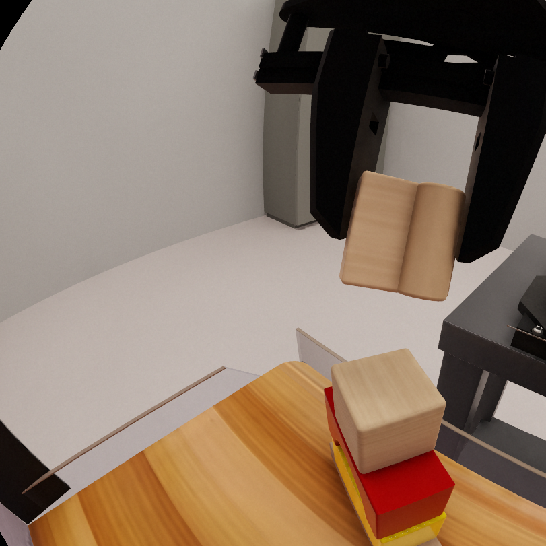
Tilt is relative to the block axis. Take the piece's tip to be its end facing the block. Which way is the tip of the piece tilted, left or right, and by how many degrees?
Left, 5 degrees
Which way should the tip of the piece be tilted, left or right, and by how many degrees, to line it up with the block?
Right, 5 degrees
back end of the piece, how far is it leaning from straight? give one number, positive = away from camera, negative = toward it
+25°
